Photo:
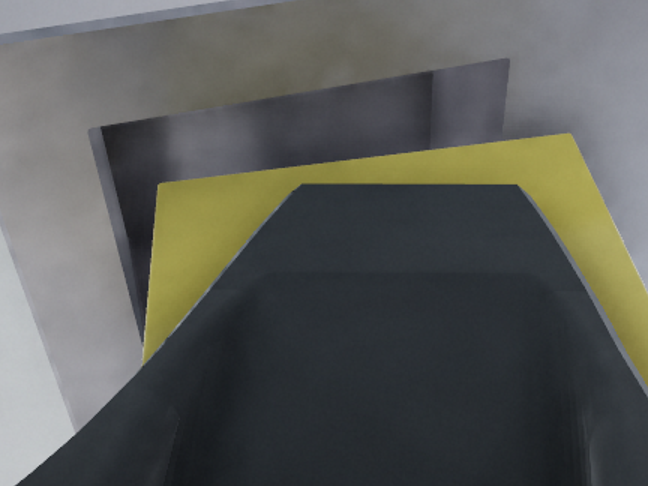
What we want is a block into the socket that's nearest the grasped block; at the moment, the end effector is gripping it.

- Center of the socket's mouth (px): (316, 234)
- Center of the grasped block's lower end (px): (384, 314)
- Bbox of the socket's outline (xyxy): [86, 57, 510, 384]
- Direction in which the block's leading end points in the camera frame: [-0.16, -0.57, 0.81]
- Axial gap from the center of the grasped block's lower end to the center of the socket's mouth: 10 mm
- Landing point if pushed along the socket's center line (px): (360, 246)

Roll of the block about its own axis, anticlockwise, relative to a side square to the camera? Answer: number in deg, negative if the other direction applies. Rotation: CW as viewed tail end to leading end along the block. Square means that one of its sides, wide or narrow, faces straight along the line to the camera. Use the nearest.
-3

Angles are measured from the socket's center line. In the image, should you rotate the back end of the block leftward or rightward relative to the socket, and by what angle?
Rightward, 6°

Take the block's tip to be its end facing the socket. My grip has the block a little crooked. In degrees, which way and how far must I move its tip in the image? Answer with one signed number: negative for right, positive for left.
6°

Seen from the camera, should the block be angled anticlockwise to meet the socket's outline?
No

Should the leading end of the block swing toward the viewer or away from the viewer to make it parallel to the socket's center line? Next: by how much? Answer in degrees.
14 deg toward

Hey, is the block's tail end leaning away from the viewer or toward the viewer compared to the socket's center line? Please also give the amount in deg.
14 deg toward

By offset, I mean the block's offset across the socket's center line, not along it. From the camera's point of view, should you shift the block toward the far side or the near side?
The near side

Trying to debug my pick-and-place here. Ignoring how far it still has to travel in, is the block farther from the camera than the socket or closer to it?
Farther
